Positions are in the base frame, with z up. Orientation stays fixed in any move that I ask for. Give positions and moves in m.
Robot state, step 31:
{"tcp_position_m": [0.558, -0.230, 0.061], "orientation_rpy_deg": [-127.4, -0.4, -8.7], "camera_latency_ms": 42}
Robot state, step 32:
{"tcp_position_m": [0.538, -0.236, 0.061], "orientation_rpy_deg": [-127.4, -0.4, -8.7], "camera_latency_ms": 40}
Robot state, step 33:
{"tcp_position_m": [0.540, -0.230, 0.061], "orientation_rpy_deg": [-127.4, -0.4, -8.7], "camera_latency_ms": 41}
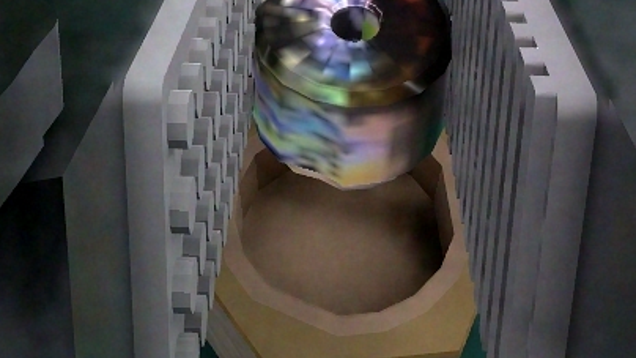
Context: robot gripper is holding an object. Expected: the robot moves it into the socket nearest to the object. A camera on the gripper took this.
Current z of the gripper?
0.061
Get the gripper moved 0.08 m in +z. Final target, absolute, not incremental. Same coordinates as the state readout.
[0.540, -0.230, 0.141]
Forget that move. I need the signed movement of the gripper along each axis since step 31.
[-0.018, 0.000, 0.000]
